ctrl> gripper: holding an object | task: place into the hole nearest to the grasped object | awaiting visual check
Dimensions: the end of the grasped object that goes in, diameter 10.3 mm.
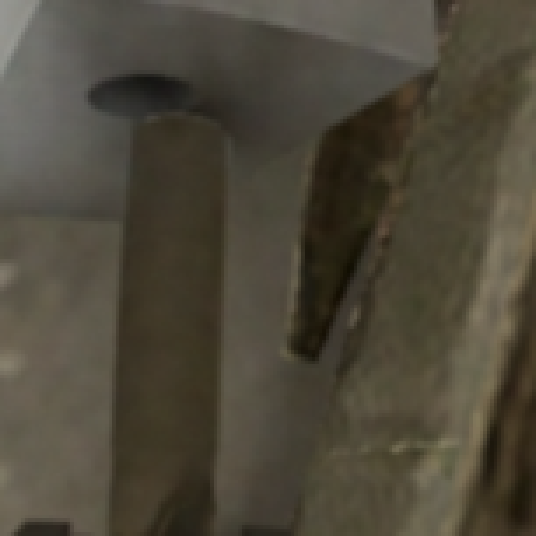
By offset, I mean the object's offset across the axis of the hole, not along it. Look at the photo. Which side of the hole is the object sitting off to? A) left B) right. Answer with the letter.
B
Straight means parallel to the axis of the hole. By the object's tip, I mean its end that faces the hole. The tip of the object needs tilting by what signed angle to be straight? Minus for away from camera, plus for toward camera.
+7.1°
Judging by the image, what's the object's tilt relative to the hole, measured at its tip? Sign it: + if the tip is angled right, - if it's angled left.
2.3°
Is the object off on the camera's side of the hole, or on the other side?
the other side
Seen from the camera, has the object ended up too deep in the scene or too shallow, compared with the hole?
Too deep
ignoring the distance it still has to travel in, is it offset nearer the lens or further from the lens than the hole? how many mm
further from the lens, 5 mm
